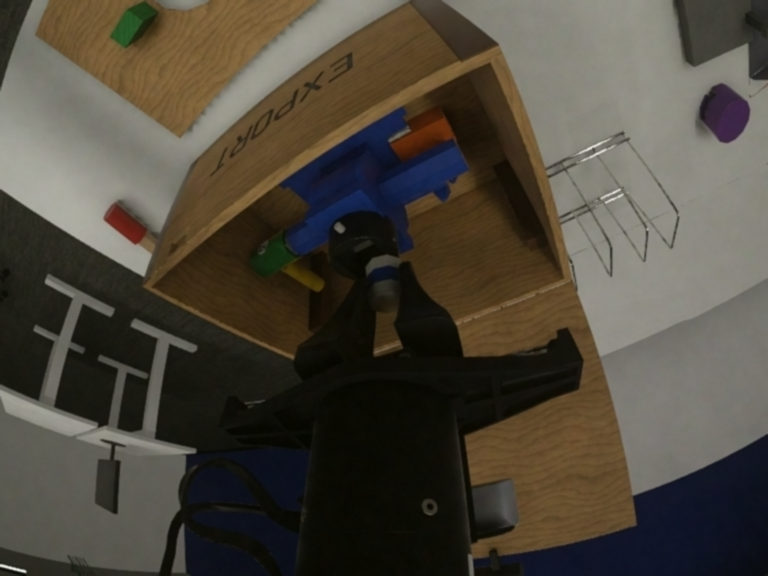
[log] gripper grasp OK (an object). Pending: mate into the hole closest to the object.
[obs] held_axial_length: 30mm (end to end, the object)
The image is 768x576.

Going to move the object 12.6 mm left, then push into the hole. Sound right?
Yes. It's already straight, so go ahead.
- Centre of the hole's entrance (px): (364, 260)
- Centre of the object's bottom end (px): (384, 264)
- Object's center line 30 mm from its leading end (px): (389, 305)
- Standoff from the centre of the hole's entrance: 5.7 mm
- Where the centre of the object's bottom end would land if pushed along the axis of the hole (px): (383, 257)
